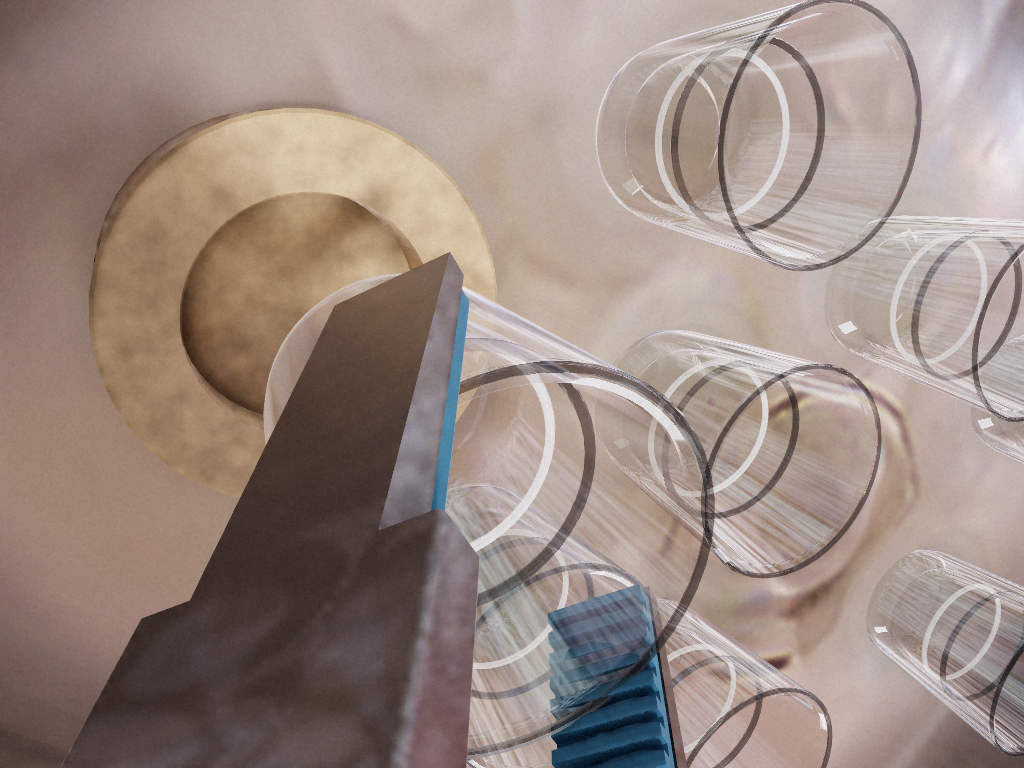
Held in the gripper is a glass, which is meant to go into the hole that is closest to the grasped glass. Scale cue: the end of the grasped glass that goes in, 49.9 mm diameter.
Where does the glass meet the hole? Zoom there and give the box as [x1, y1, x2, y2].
[20, 0, 650, 630]
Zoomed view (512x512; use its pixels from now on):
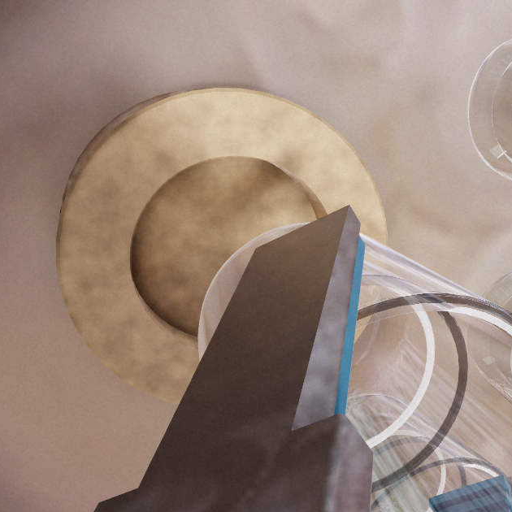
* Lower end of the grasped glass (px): [304, 320]
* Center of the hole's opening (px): [239, 260]
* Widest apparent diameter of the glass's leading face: 206 px
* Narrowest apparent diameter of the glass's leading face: 182 px
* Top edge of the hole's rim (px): [231, 155]
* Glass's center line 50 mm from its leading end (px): [383, 434]
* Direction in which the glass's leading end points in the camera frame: [-0.39, -0.37, 0.85]
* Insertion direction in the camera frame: [-0.42, -0.28, 0.86]
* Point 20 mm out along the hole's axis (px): [257, 279]
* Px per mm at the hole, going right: 4.0

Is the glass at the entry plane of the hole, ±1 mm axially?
No
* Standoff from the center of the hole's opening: 24.6 mm
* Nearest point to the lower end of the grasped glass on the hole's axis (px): [262, 284]
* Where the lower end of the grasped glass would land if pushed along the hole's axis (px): [276, 292]

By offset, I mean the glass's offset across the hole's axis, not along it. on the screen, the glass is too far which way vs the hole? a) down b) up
a

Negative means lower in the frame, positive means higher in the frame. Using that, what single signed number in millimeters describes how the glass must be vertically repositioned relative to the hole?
+9.7 mm

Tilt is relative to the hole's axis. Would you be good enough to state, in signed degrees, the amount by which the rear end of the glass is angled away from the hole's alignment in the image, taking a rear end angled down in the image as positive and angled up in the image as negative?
+5°

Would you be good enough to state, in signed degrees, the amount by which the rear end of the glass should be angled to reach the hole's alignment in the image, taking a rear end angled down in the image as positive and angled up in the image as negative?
-5°

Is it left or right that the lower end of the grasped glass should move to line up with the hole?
Left

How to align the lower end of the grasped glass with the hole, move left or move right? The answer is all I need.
Left

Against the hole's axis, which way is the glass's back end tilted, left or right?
Left

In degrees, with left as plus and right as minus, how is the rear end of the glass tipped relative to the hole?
+2°
